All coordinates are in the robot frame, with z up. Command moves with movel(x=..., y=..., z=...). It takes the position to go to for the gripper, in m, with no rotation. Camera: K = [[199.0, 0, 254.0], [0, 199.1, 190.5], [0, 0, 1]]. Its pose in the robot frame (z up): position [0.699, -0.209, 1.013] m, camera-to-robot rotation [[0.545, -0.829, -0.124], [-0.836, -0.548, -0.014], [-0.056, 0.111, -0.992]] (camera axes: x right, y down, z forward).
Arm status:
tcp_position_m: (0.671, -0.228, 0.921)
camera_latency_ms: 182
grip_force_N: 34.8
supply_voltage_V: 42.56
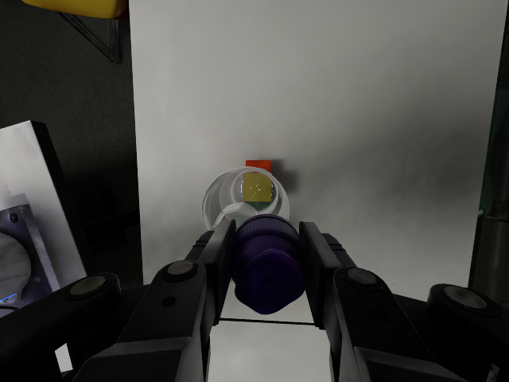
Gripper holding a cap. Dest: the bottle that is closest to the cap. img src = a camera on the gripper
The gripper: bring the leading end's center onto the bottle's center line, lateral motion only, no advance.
movel(x=0.663, y=-0.213, z=0.921)
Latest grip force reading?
34.8 N
